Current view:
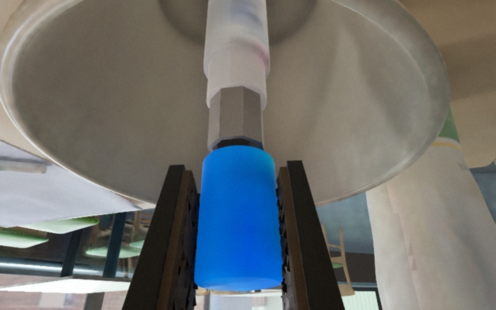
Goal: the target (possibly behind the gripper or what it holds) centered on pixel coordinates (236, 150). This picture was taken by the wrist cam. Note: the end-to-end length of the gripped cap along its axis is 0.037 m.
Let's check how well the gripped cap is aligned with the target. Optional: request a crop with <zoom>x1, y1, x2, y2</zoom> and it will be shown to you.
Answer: <zoom>110, 70, 350, 310</zoom>
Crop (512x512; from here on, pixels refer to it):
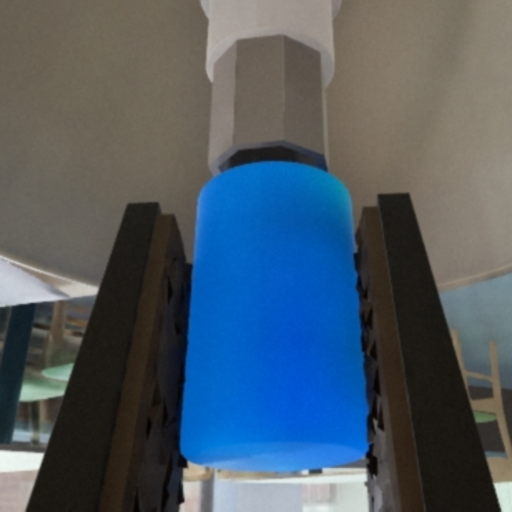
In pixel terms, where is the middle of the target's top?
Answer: (270, 172)
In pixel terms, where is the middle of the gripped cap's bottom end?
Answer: (274, 204)
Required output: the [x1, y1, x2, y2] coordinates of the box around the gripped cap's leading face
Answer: [198, 160, 350, 239]
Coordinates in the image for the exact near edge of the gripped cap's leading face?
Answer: (275, 160)
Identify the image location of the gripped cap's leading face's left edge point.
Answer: (198, 204)
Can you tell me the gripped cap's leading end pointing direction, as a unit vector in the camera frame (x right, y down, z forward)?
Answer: [-0.02, -0.84, 0.55]
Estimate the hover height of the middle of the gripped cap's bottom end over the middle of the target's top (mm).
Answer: 3.0 mm
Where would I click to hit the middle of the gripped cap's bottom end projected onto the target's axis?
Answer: (270, 189)
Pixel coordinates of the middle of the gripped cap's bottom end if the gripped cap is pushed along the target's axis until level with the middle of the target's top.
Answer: (274, 187)
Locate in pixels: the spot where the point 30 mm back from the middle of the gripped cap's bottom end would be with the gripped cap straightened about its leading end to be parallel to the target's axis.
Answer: (274, 403)
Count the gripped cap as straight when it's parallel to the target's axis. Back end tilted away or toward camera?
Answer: toward
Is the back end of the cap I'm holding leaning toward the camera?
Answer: Yes.
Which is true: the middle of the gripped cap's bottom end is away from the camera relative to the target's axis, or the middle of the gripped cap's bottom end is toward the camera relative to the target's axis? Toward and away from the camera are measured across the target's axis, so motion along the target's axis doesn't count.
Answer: Away
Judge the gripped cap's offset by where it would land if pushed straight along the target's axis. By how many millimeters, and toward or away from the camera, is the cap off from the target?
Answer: 4.9 mm away from the camera.
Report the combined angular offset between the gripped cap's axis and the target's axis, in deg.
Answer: 5°
